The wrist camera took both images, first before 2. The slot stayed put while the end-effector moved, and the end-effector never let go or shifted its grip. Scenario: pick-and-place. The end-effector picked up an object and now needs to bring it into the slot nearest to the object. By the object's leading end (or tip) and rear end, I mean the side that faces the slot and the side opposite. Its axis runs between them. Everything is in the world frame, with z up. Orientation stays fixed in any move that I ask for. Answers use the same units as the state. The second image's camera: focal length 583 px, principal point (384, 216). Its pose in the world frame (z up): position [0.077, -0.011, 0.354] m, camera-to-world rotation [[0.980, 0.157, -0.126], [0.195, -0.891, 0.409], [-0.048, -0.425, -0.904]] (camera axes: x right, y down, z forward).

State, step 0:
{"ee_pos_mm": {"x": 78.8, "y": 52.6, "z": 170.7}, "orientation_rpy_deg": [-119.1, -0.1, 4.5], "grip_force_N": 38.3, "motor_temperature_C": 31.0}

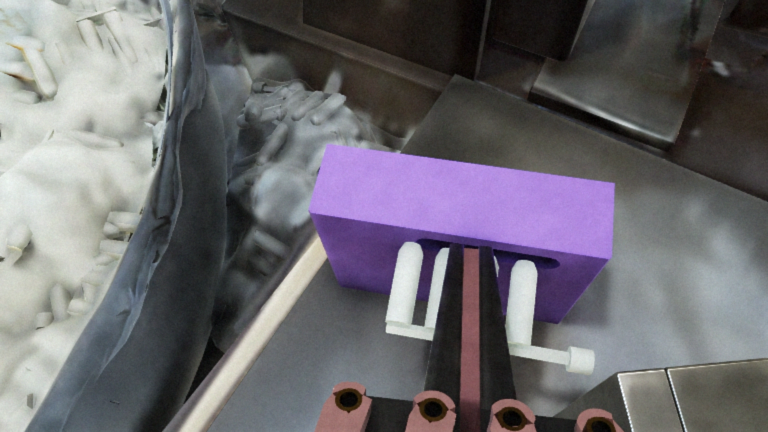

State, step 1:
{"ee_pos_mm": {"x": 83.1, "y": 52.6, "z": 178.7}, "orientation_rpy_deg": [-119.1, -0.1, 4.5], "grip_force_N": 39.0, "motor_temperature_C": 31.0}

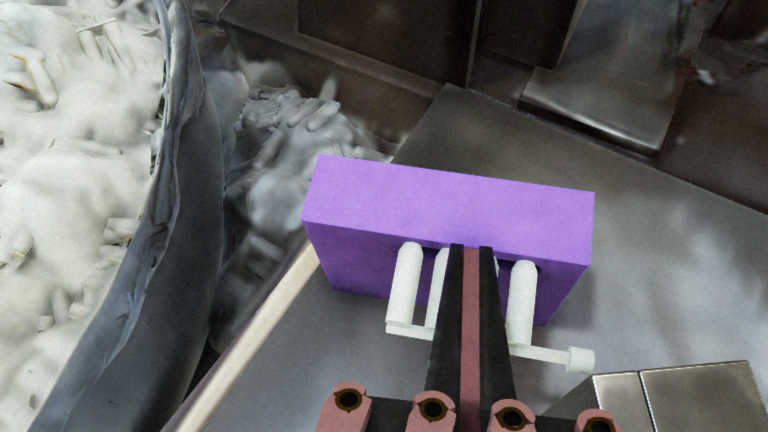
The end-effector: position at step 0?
{"x": 78.8, "y": 52.6, "z": 170.7}
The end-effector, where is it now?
{"x": 83.1, "y": 52.6, "z": 178.7}
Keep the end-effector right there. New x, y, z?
{"x": 83.1, "y": 52.6, "z": 178.7}
